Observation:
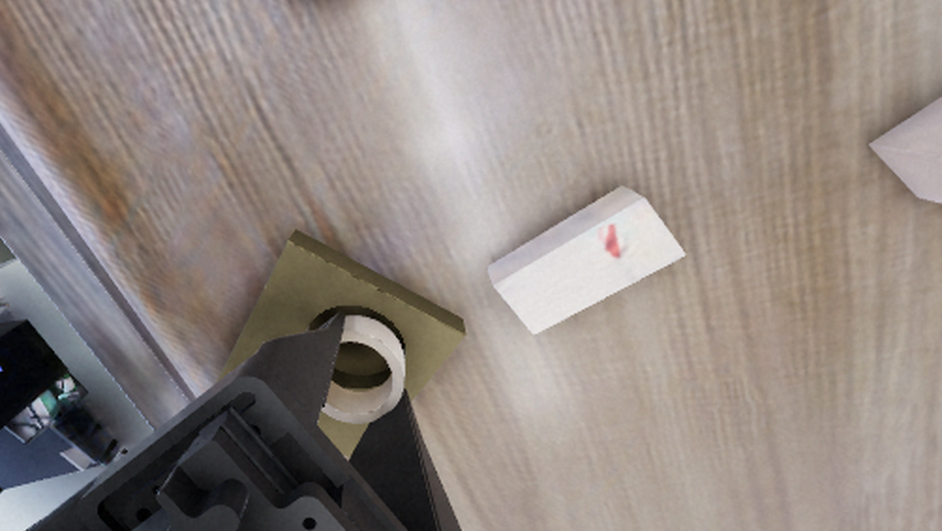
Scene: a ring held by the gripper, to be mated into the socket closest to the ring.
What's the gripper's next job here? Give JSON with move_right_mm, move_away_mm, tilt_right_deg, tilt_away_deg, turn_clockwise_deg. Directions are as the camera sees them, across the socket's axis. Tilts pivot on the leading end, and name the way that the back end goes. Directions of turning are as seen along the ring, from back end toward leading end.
{"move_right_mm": -2.2, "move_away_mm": -1.4, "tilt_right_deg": 1, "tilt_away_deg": 10, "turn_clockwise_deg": 0}
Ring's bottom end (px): (357,358)
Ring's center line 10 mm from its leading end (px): (354,371)
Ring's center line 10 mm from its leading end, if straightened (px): (353,375)
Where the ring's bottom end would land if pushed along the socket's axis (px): (358,352)
